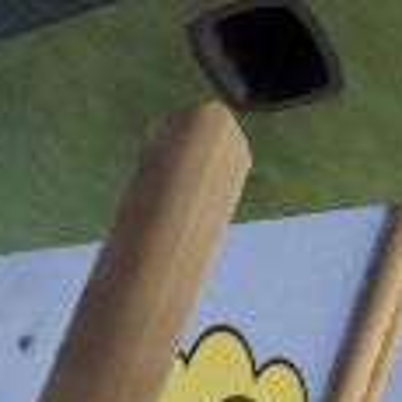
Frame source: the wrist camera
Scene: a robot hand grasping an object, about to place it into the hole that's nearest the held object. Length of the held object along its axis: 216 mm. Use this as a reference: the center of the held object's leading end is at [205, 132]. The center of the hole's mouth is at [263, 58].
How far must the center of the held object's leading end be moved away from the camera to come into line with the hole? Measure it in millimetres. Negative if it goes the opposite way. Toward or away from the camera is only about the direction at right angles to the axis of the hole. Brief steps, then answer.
Leading end at [205, 132], hole at [263, 58]
Gap along the axis ≈ 9.9 mm
Pushed straight in, it lands at [251, 19]
Its miss has a component of 32.2 px towards the camera
Scale that way ≈ 10.21 px/mm
Offset = 32.2 / 10.21 = 3.2 mm
Final answer: 3.2
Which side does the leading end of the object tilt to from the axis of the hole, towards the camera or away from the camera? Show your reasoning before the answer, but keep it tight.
If it were straight, the object would be seen about 54° from end-on
It's seen about 48° from end-on
Its tail end leans 54 - 48 = 6° towards the camera, so its leading end points away from the camera
Final answer: Away
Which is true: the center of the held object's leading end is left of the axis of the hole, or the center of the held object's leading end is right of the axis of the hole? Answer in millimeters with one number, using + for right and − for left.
-2.0
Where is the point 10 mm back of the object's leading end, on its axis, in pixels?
[161, 243]
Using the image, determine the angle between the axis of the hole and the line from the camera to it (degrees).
50
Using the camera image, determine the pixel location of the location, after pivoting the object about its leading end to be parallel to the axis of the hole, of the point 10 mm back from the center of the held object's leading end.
[157, 251]
